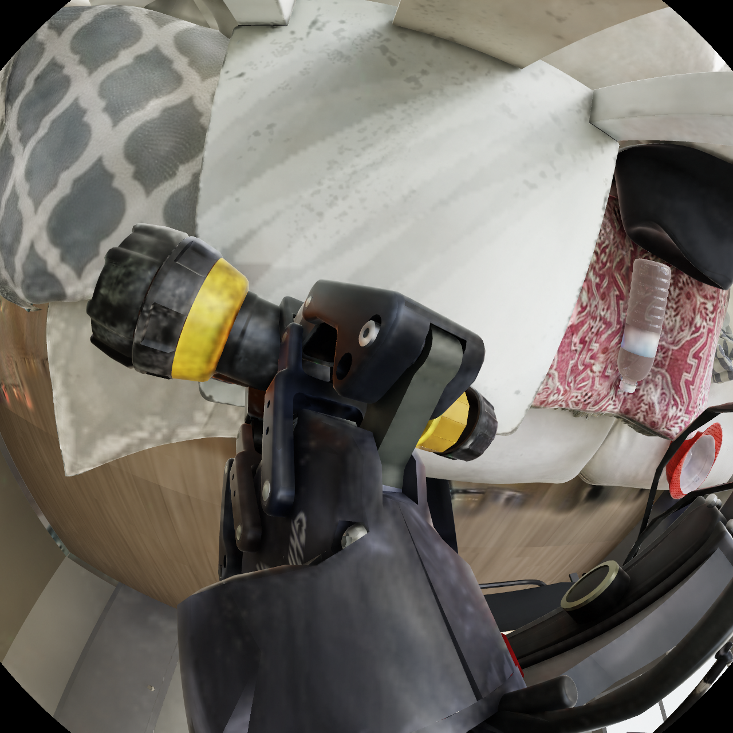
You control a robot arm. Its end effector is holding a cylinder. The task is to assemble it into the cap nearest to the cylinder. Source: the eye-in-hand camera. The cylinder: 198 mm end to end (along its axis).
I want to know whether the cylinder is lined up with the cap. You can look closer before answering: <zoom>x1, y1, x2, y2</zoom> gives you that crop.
<zoom>150, 180, 550, 580</zoom>
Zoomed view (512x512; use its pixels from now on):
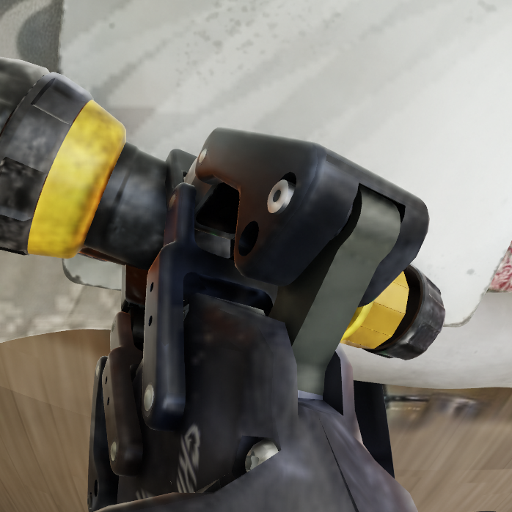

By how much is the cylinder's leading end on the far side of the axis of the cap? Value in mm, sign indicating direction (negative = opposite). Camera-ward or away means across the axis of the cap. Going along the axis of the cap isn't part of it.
-8.4

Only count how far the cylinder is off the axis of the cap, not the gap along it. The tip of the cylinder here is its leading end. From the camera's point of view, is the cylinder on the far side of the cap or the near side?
The near side

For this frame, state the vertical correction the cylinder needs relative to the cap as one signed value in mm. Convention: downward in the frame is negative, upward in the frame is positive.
+2.5 mm

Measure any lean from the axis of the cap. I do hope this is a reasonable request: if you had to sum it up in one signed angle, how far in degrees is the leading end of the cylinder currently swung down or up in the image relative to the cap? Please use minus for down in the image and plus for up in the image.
+7°
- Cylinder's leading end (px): (374, 304)
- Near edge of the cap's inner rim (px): (412, 321)
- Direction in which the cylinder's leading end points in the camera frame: [0.84, 0.36, 0.41]
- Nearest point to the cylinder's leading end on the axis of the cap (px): (367, 295)
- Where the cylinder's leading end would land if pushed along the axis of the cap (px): (391, 314)
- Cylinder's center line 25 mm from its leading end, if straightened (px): (338, 283)
